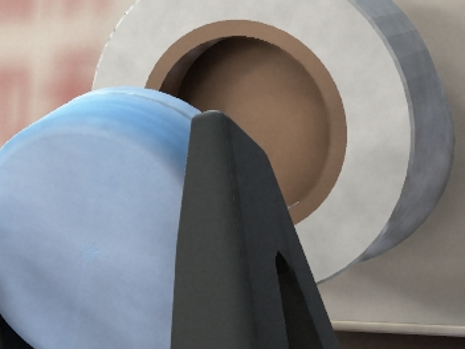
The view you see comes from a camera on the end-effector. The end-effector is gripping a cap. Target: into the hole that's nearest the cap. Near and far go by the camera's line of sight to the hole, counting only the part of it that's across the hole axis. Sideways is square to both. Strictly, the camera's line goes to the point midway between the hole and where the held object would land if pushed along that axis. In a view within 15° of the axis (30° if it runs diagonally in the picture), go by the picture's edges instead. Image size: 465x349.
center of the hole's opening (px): x=237, y=128
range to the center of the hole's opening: 18.1 cm
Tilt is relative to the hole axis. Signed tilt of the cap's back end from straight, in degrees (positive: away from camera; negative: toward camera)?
-3°
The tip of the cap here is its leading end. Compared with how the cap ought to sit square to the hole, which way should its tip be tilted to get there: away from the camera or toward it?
Toward it
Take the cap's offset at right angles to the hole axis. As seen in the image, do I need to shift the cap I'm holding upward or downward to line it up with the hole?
upward
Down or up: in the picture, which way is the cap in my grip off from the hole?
down
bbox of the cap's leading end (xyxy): [24, 85, 260, 324]
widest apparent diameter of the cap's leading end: 253 px
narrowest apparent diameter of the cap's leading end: 221 px
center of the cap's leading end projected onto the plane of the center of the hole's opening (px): x=278, y=142
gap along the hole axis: 54.0 mm
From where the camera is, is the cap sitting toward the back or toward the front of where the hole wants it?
front
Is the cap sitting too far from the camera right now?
No
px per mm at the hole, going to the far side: 5.5
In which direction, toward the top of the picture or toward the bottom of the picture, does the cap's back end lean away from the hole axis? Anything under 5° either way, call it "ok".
down
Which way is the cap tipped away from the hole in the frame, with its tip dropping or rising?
rising
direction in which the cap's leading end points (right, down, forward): [0.41, -0.20, 0.89]
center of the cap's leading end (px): x=136, y=207
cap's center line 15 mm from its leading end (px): x=90, y=250
